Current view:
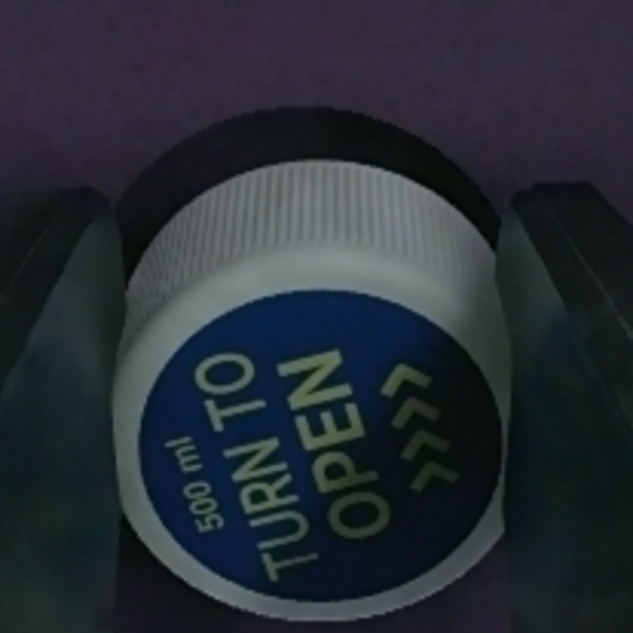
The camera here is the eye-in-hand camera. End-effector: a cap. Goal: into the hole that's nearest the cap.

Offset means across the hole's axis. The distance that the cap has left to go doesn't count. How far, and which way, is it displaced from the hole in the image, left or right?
1.2 mm right

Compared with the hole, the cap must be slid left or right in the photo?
Left

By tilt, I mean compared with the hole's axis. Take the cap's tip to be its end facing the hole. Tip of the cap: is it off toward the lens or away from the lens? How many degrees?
Toward the lens, 6°

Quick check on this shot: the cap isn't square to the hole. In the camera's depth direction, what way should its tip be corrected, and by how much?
Away from the camera, 6°

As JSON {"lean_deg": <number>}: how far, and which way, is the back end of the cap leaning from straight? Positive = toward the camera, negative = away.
{"lean_deg": -6}
